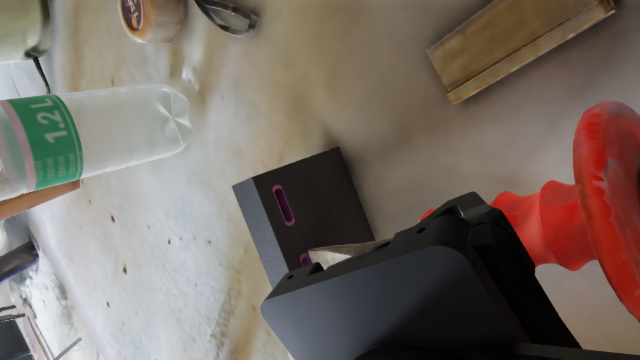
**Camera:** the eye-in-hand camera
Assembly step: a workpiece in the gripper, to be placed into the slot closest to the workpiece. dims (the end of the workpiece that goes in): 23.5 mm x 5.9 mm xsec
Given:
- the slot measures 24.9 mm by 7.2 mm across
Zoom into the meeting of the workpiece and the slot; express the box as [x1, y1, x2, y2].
[260, 210, 360, 310]
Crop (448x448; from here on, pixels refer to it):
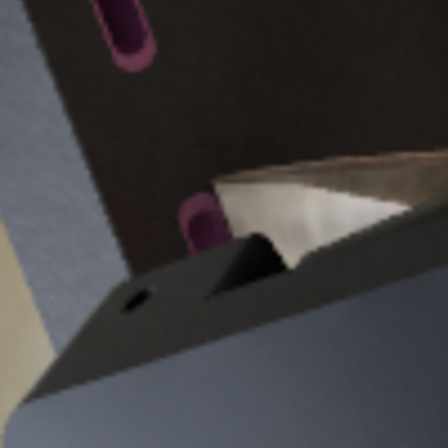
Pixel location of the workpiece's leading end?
[241, 249]
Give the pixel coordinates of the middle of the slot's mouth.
[227, 285]
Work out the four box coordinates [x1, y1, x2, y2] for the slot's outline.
[188, 208, 265, 362]
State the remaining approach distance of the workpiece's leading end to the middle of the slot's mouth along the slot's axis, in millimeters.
4.9 mm
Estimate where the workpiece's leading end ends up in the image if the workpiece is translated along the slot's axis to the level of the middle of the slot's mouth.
[221, 252]
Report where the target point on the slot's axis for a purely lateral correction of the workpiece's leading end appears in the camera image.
[248, 282]
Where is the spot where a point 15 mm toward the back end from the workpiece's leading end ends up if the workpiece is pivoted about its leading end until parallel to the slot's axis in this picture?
[308, 240]
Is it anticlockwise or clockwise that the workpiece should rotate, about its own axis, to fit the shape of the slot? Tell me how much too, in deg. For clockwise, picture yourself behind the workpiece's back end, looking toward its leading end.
anticlockwise, 1.0 deg
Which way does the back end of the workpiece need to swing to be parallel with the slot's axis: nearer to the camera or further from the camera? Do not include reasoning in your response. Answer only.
further
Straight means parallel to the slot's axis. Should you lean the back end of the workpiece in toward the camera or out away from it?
away
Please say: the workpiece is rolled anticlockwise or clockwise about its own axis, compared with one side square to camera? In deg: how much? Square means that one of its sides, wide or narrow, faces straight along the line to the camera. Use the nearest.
anticlockwise, 17.1 deg
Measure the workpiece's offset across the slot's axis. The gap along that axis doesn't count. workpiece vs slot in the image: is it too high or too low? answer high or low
high
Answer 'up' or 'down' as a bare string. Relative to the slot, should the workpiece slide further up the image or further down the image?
down
